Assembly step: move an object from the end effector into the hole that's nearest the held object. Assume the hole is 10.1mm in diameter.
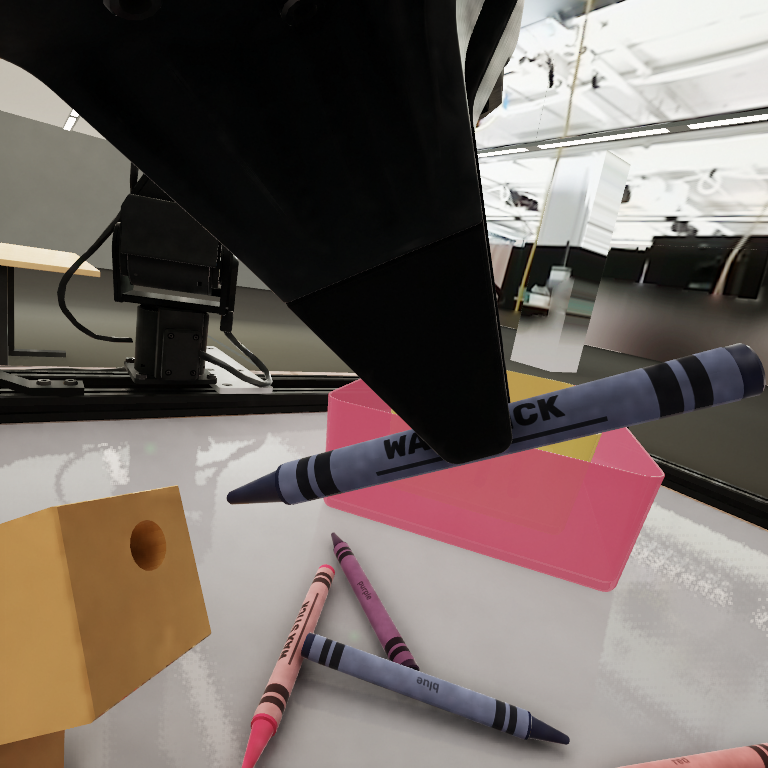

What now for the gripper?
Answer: Swing the object's tail end 3 degrees up in the image and 7 degrees farther from the camera, pivoting on its leading end. Move the object 4 mm down in the image and 2 mm closer to the camera. Then slide it straight in.
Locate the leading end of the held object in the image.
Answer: (229, 498)
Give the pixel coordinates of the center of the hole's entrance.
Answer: (148, 544)
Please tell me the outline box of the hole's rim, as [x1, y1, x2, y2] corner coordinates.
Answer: [130, 519, 166, 570]
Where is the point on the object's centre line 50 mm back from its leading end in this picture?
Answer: (467, 439)
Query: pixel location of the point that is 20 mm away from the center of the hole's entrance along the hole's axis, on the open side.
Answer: (234, 518)
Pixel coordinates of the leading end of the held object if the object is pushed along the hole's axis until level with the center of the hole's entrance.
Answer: (149, 523)
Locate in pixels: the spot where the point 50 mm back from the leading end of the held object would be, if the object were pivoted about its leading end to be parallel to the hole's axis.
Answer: (465, 424)
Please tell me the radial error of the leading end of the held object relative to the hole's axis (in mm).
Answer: 4 mm
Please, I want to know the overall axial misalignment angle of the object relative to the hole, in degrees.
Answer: 7 degrees
